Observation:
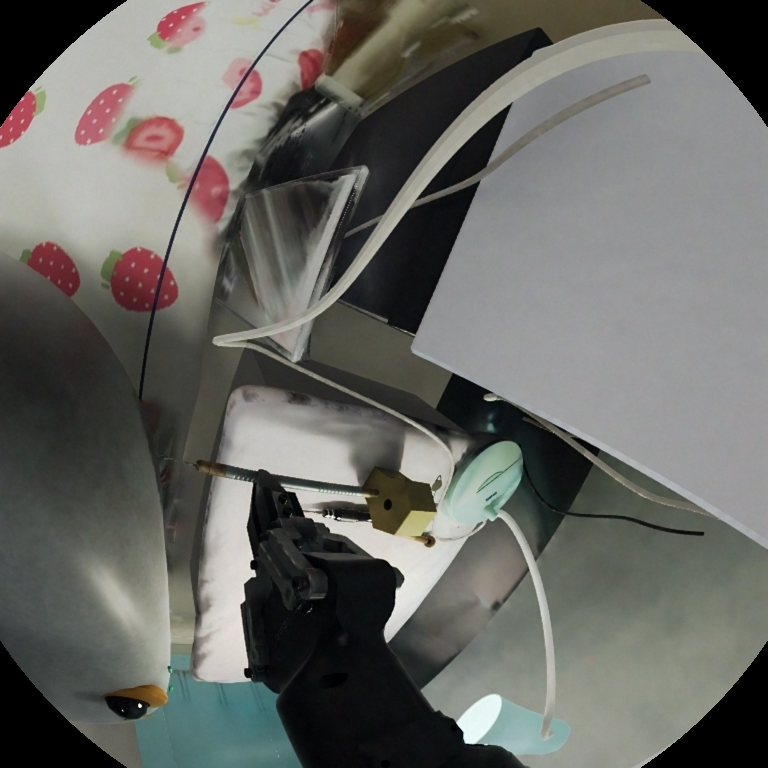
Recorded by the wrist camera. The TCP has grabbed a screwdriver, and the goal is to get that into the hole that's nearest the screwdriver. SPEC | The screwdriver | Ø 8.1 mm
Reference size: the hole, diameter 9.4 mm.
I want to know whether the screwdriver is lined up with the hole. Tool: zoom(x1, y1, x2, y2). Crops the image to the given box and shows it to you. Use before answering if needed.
zoom(310, 440, 410, 540)
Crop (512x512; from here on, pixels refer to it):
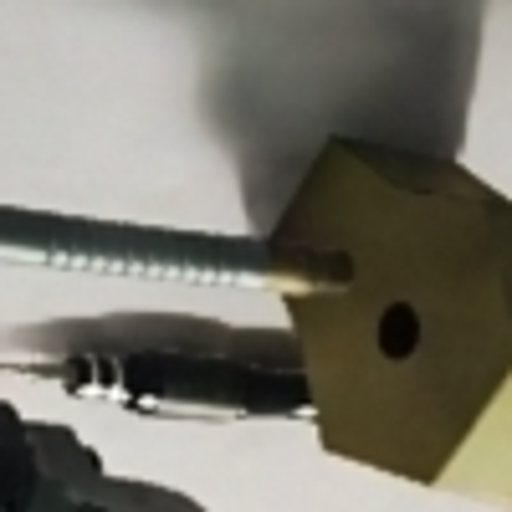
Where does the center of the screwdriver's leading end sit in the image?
[345, 272]
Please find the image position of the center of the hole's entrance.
[398, 331]
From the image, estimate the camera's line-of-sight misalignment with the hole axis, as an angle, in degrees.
47
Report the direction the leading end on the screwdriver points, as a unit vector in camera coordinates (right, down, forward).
[0.75, 0.28, 0.60]
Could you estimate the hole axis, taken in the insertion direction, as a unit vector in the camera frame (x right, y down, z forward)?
[0.73, 0.33, 0.60]
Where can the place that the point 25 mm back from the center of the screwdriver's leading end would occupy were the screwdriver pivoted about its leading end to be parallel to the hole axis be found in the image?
[217, 252]
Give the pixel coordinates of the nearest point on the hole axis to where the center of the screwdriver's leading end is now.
[359, 327]
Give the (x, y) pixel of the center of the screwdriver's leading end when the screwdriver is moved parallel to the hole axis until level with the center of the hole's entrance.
[383, 277]
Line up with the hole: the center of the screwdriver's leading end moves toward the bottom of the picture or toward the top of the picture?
Down
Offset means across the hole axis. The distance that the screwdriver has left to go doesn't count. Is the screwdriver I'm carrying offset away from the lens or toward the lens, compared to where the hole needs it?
It's offset away from the lens.
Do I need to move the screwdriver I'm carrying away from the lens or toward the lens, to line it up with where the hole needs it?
I need to move it toward the lens.
